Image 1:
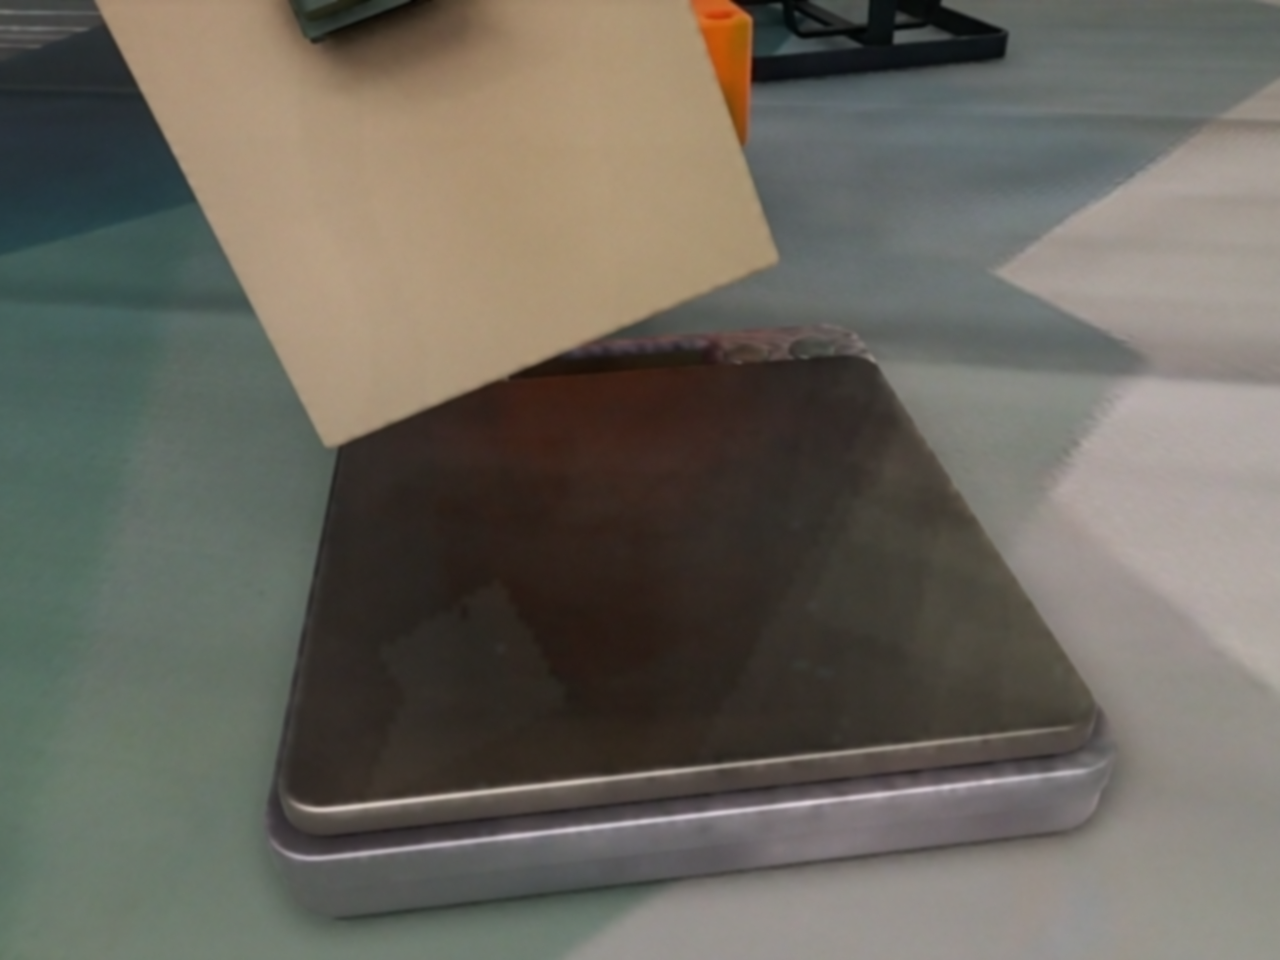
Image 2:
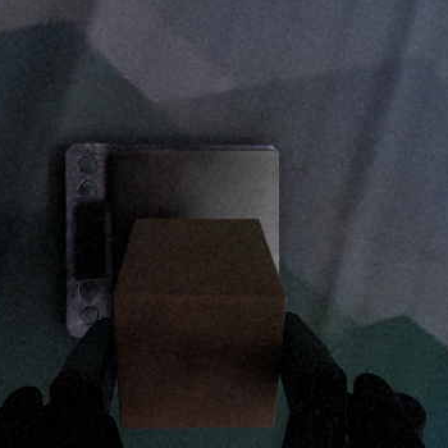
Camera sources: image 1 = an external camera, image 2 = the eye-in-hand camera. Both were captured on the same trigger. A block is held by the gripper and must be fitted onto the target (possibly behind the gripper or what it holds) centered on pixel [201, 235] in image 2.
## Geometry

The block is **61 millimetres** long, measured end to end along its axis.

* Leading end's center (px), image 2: (197, 272)
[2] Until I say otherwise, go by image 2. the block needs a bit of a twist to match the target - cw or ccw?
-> cw
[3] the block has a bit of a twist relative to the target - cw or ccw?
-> ccw
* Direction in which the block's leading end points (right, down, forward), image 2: [-0.05, -0.33, 0.94]
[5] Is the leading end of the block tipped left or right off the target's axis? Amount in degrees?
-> Right, 14°
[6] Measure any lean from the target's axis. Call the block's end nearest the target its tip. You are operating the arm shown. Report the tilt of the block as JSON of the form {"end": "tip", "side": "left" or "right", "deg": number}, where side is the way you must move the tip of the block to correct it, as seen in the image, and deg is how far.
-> {"end": "tip", "side": "left", "deg": 14}
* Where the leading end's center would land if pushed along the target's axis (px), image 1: (562, 487)
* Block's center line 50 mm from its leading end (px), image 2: (199, 345)
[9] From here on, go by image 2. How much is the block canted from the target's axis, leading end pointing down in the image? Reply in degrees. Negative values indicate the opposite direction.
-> -18
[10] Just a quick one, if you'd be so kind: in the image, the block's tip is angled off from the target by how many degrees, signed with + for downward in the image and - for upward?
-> -18°
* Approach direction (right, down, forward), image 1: [0.03, 0.83, 0.55]
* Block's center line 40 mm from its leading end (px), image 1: (431, 40)
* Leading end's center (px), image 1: (548, 314)
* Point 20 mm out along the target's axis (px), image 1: (647, 408)
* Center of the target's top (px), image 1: (650, 520)
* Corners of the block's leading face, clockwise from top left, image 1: (384, 349), (708, 215), (783, 263), (326, 452)
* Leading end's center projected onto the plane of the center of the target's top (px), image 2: (182, 259)
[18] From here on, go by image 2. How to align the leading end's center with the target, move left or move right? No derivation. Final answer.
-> Right
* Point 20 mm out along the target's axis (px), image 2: (212, 241)
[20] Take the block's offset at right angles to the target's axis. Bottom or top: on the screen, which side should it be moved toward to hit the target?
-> top
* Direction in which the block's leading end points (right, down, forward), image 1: [0.37, 0.87, 0.33]
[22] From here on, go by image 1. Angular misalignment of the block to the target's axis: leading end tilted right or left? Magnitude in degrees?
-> Right, 19°
